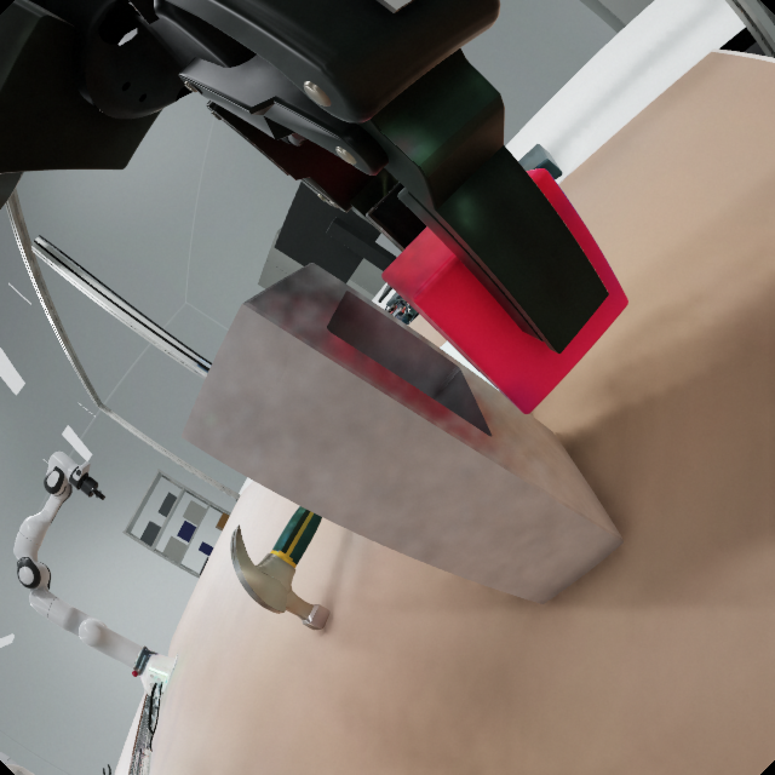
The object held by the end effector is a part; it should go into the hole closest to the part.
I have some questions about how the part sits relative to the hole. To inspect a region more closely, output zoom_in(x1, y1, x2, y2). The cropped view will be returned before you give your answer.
zoom_in(290, 280, 660, 650)
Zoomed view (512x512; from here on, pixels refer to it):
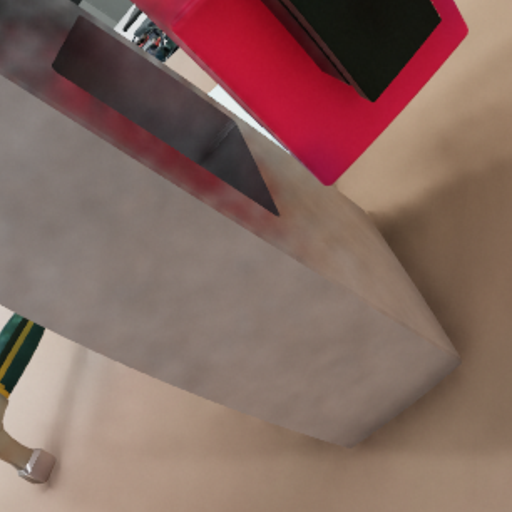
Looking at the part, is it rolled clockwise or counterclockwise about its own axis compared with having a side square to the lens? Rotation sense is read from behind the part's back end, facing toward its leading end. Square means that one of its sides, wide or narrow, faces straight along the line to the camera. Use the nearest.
counterclockwise
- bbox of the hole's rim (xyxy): [49, 14, 282, 219]
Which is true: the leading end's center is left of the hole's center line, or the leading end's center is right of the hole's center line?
right
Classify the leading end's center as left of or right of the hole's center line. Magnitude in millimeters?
7 mm right
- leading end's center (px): (219, 82)
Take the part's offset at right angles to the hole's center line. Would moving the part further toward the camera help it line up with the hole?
Yes
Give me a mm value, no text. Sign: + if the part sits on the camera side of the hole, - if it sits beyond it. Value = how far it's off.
-3
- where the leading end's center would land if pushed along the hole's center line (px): (191, 117)
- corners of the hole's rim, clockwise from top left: (79, 14), (235, 121), (282, 219), (49, 68)
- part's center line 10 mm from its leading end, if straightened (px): (246, 48)
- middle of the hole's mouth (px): (167, 101)
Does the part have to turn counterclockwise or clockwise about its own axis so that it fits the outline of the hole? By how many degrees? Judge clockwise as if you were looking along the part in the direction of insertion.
7 degrees clockwise
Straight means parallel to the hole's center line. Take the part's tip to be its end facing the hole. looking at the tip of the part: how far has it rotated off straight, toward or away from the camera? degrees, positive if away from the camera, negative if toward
-10°
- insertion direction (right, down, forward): [-0.58, 0.74, 0.34]
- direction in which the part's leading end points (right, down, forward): [-0.68, 0.71, 0.18]
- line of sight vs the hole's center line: 76 degrees
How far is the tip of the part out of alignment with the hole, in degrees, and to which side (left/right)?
6 degrees, left
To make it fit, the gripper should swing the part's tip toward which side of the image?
Right
